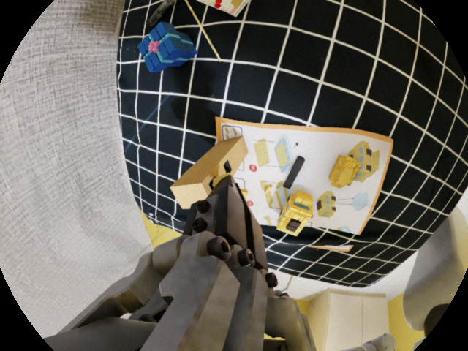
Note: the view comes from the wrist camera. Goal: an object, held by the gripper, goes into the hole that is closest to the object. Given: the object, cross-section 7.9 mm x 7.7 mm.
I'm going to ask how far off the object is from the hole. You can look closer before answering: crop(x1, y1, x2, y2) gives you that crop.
crop(170, 130, 270, 230)
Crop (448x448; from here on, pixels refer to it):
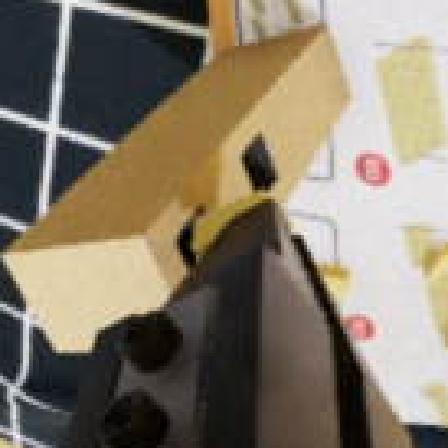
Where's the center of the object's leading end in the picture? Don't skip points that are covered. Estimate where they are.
(208, 252)
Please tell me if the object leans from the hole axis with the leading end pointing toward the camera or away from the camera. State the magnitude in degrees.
Toward, 3°
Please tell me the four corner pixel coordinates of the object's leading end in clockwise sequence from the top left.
(196, 217), (226, 249), (221, 288), (189, 256)
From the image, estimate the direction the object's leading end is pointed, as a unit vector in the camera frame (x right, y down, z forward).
[-0.85, 0.36, 0.37]
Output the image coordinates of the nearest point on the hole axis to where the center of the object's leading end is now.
(218, 246)
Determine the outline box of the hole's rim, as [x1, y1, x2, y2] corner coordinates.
[176, 207, 223, 290]
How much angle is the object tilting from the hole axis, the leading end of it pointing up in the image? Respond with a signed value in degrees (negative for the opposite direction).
-14
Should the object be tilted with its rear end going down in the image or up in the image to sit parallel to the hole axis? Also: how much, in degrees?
Down, 14°
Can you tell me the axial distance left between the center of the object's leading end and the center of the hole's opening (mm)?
3 mm
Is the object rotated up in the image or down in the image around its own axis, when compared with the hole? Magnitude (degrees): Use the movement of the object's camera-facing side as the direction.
Down, 16°
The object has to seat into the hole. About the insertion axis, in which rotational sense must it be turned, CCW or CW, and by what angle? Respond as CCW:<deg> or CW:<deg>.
CW:16
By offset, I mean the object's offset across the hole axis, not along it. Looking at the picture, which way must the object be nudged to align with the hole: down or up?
Up
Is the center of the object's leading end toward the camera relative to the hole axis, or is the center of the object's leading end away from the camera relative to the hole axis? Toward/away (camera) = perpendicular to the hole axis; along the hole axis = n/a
Toward
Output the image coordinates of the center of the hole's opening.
(200, 248)
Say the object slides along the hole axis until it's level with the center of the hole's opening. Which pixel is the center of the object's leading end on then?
(190, 255)
